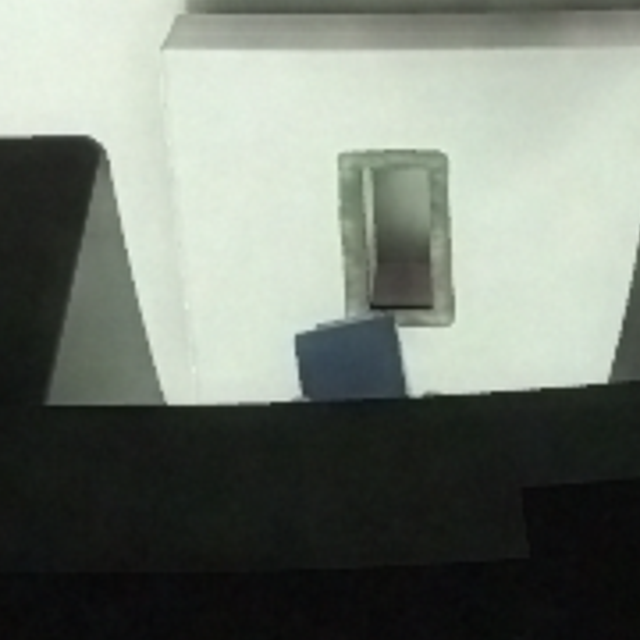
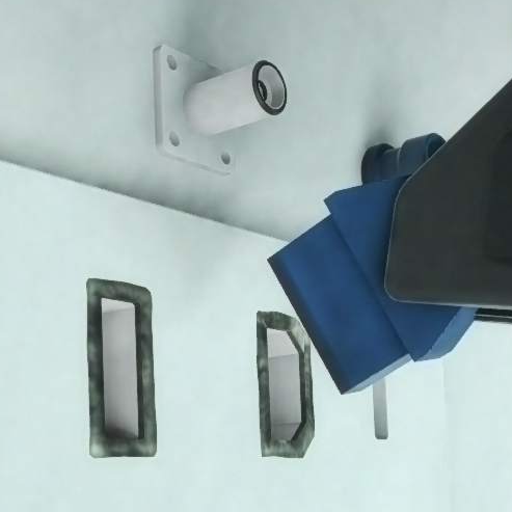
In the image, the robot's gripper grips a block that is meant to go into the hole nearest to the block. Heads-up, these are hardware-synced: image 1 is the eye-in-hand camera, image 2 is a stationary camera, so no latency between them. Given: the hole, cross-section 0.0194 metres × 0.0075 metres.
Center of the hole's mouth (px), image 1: (397, 241)
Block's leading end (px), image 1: (367, 405)
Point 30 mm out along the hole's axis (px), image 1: (375, 402)
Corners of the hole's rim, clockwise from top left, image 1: (360, 168), (428, 168), (433, 311), (368, 310)
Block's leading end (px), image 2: (314, 326)
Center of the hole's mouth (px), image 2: (123, 368)
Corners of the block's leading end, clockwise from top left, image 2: (266, 259), (290, 261), (361, 391), (341, 395)
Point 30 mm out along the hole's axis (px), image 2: (300, 342)
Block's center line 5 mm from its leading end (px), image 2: (348, 303)
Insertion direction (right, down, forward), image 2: [-0.81, 0.08, 0.58]
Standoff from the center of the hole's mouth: 32.6 mm
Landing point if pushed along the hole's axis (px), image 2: (120, 357)
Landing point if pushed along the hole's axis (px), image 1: (393, 229)
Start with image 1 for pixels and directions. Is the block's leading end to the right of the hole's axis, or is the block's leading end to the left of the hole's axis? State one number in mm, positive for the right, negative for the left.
-0.7
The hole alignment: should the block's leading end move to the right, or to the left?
Right
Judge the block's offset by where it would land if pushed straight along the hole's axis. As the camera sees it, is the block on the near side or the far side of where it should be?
the near side
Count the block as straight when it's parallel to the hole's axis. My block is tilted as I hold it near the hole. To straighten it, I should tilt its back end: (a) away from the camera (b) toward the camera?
a
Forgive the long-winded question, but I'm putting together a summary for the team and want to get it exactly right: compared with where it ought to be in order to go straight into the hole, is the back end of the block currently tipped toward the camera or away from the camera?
Toward
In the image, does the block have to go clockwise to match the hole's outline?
Yes.
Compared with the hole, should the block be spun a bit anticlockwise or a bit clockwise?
clockwise
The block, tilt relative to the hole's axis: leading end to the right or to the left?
Left
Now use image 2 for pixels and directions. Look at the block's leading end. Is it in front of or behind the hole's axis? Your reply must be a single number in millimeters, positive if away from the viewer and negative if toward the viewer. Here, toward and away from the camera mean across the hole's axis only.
-0.2
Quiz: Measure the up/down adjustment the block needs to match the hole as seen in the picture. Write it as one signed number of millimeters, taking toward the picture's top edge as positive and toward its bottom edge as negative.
-1.6 mm
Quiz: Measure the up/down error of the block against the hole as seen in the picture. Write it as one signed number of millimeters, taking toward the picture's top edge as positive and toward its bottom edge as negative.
+1.6 mm
